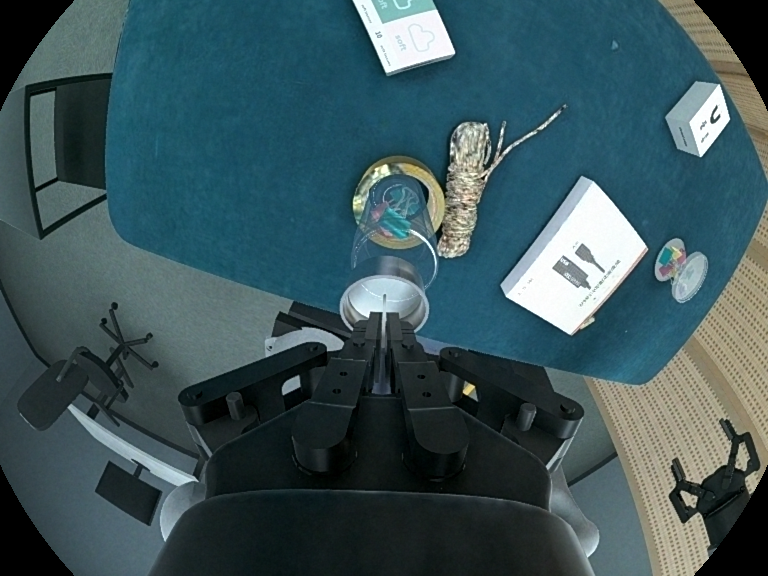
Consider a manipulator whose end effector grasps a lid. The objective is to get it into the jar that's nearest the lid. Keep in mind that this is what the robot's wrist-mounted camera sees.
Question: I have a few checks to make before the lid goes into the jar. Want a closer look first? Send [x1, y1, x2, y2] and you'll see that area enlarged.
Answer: [290, 180, 460, 350]
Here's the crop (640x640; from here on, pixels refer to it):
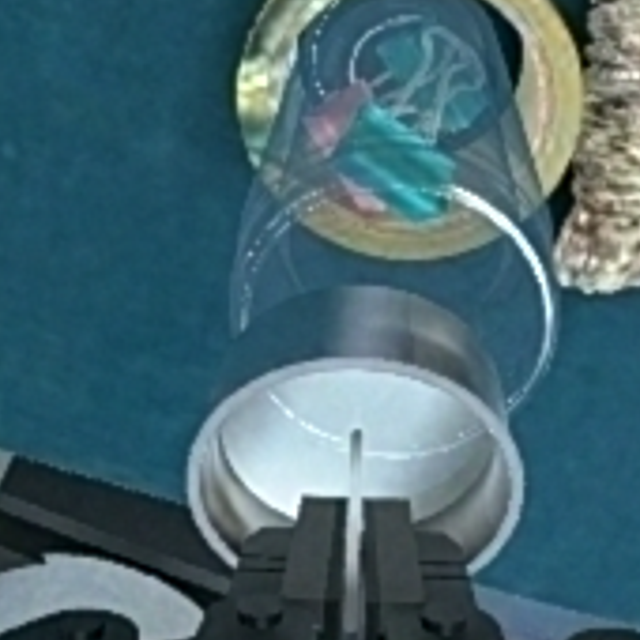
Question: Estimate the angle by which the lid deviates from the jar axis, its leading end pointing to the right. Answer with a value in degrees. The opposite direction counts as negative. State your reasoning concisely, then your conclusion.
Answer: Leading end at [357, 406]
30 mm back along its center line: [353, 536]
If it were straight, that would be at [349, 522]
The difference has a component of 4.5 px to the right
At about 6.98 px/mm, that's 4.5 / 6.98 = 0.6 mm
Its back end leans asin(0.6 / 30) = 1° that way, so its leading end points to the left
Answer: -1
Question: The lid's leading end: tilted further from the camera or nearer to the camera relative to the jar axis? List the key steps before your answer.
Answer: Leading end at [357, 406]
30 mm back along its center line: [353, 536]
If it were straight, that would be at [349, 522]
The difference has a component of 13.7 px further from the camera
At about 5.34 px/mm, that's 13.7 / 5.34 = 2.6 mm
Its back end leans asin(2.6 / 30) = 5° that way, so its leading end points nearer to the camera
Answer: Nearer
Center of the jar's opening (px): [394, 328]
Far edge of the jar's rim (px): [387, 448]
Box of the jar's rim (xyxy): [248, 191, 540, 448]
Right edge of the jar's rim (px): [540, 336]
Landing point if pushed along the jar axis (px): [363, 329]
